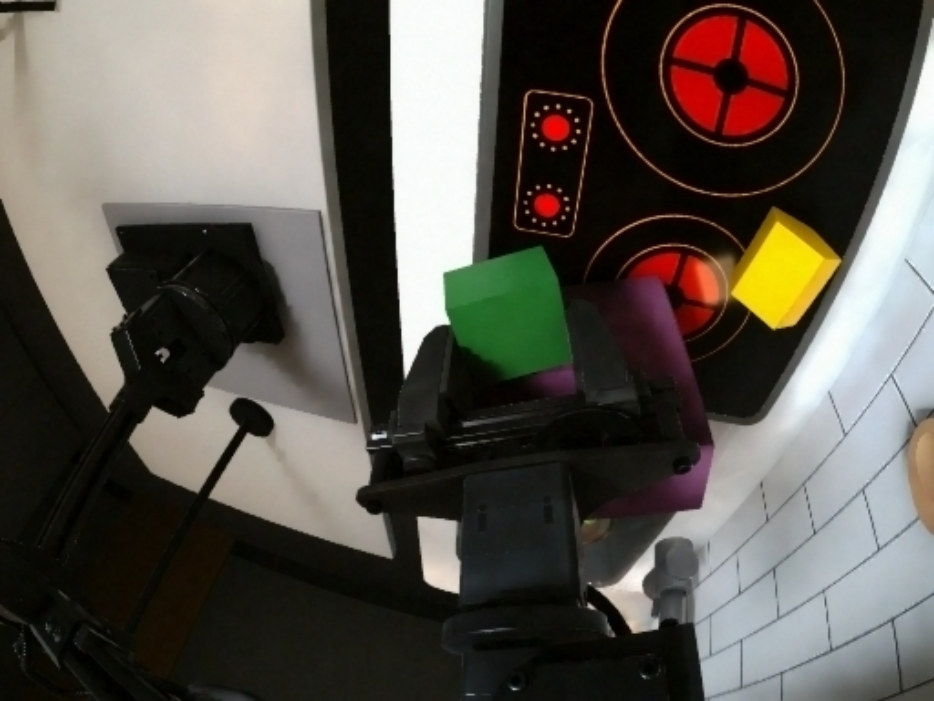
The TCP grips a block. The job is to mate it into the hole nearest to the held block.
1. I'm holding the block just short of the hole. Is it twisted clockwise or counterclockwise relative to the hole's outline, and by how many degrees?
Counterclockwise, 12 degrees.
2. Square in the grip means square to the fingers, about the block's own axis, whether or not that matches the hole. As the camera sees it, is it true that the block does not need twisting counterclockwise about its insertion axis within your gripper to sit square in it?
Yes
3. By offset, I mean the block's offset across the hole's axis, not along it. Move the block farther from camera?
No
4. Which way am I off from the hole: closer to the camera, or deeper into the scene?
Deeper into the scene.
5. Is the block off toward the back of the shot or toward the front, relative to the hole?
Toward the back
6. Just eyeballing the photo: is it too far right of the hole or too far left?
It's too far left.
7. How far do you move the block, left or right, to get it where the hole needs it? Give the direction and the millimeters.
6.2 mm right
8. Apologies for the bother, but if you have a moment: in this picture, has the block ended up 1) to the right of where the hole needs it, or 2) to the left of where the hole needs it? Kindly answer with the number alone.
2
